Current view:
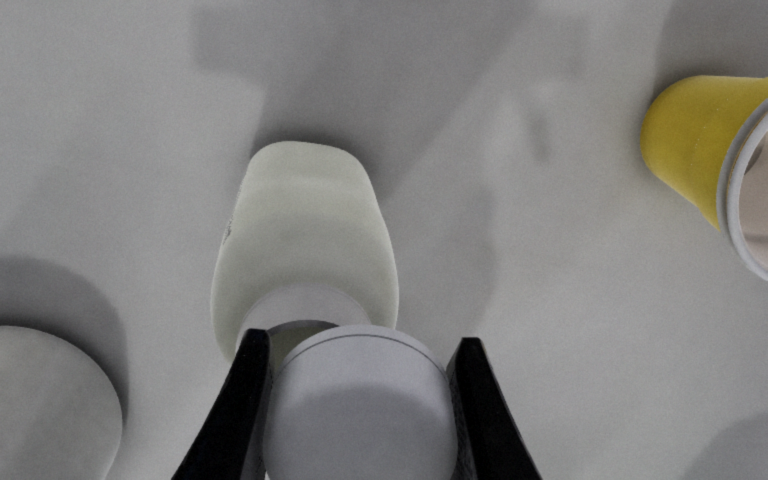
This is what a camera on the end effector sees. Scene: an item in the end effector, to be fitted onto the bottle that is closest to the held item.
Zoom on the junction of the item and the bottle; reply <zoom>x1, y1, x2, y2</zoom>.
<zoom>110, 40, 550, 480</zoom>
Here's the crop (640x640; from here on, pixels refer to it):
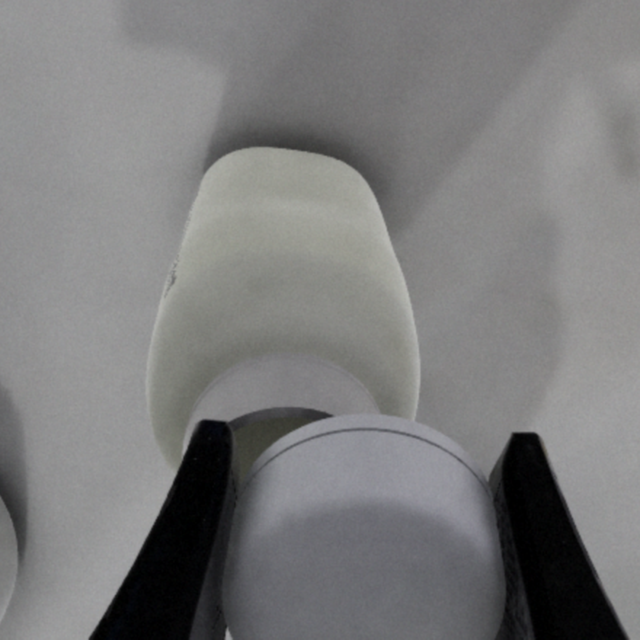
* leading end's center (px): x=365, y=523
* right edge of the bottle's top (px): x=395, y=493
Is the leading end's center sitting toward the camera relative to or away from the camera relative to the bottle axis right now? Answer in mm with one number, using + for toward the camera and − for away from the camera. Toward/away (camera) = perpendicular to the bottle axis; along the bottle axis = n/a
-1
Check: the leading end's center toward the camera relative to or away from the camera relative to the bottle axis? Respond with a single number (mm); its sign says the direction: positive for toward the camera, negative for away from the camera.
-1
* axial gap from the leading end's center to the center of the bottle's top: 6 mm
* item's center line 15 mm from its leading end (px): x=364, y=596
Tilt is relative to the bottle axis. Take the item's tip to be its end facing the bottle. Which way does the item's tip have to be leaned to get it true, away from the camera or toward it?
Away
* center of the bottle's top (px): x=286, y=504
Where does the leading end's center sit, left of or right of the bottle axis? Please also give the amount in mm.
right, 12 mm
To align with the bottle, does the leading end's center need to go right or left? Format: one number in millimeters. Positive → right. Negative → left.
-12
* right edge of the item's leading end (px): x=495, y=518
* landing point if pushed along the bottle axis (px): x=361, y=501
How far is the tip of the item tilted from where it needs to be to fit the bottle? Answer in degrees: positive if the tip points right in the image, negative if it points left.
+5°
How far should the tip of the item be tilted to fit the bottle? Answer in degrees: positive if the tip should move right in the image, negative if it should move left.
-5°
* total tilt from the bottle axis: 8°
